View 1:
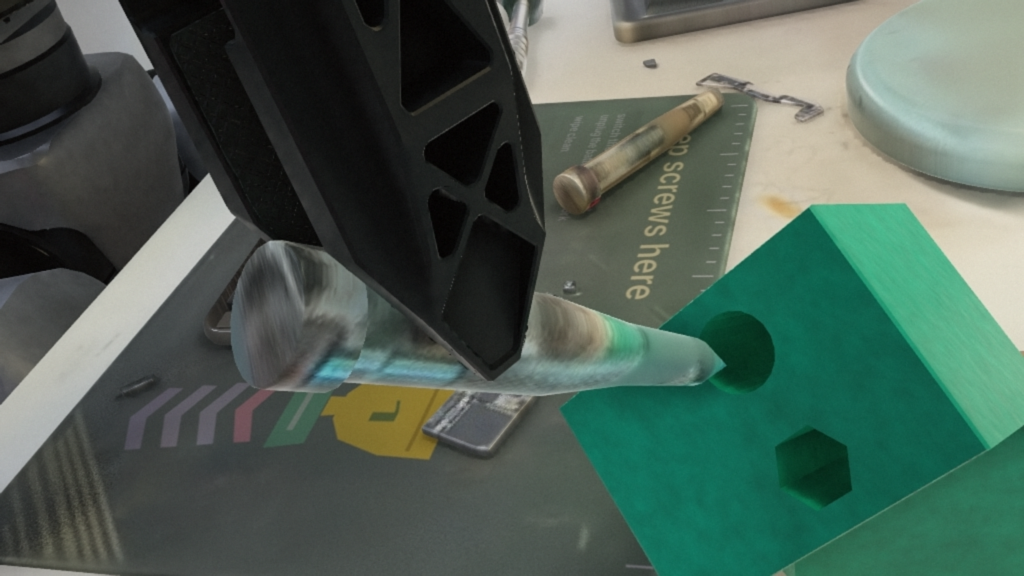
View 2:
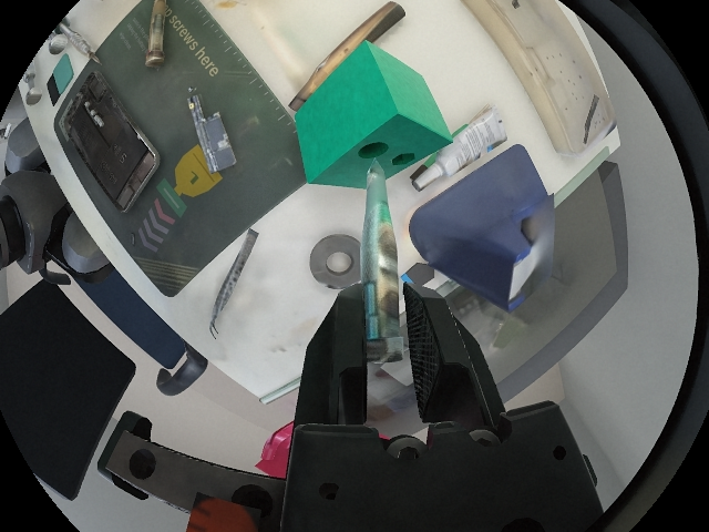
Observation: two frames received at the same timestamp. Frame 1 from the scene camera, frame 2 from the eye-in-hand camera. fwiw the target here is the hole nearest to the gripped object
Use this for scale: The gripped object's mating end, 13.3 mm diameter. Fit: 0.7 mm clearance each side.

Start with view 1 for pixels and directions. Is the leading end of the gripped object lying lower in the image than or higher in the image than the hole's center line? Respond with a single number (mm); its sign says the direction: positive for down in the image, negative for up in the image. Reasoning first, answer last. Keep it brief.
Leading end at [726, 365], hole at [735, 352]
Gap along the axis ≈ 2.9 mm
Pushed straight in, it lands at [734, 363]
Its miss has a component of 10.2 px down in the image
Scale that way ≈ 5.72 px/mm
Offset = 10.2 / 5.72 = 1.8 mm
Answer: +1.8
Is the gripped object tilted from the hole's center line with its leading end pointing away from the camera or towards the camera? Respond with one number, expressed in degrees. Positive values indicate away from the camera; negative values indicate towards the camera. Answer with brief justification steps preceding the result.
Leading end at [726, 365]
50 mm back along its center line: [512, 341]
If it were straight, that would be at [562, 410]
The difference has a component of 38.0 px away from the camera
At about 5.68 px/mm, that's 38.0 / 5.68 = 6.7 mm
Its rear end leans asin(6.7 / 50) = 8° that way, so its leading end points towards the camera
Answer: -8
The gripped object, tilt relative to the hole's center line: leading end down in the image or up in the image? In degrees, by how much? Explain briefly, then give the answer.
Leading end at [726, 365]
50 mm back along its center line: [512, 341]
If it were straight, that would be at [562, 410]
The difference has a component of 80.8 px up in the image
At about 7.16 px/mm, that's 80.8 / 7.16 = 11.3 mm
Its rear end leans asin(11.3 / 50) = 13° that way, so its leading end points down in the image
Answer: Down, 13°
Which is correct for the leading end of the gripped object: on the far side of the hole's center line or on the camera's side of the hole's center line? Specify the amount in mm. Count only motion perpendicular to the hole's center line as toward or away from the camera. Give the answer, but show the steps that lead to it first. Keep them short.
View 1: leading end at [726, 365], hole at [735, 352]
View 2: leading end at [375, 157], hole at [373, 150]
Let g be the gap along the axis, d the offset away from view 1's camera, and s the offset downward in view 1
s ≈ 1.8 mm
In view 1 it looks 2.0 mm out along the axis: 0.45 g + 0.89 d - 0.01 s = 2.0
In view 2 it looks 3.5 mm out along the axis: 0.88 g + 0.14 d + 0.45 s = 3.5
Solving: g = 2.9 mm, d = 0.8 mm
Answer: Far side, 0.8 mm
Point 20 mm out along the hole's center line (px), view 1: [680, 366]
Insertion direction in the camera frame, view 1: [0.61, -0.07, 0.79]
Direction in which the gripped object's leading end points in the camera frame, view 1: [0.75, 0.12, 0.65]
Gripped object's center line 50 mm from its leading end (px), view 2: [379, 260]
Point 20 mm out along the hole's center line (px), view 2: [384, 188]
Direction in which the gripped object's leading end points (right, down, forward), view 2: [-0.01, -0.98, 0.22]
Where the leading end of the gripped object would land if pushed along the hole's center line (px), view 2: [373, 152]
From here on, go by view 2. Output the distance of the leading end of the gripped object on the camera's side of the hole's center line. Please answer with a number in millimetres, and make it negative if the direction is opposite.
-1.9
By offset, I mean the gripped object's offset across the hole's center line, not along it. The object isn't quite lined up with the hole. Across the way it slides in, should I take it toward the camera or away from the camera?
toward
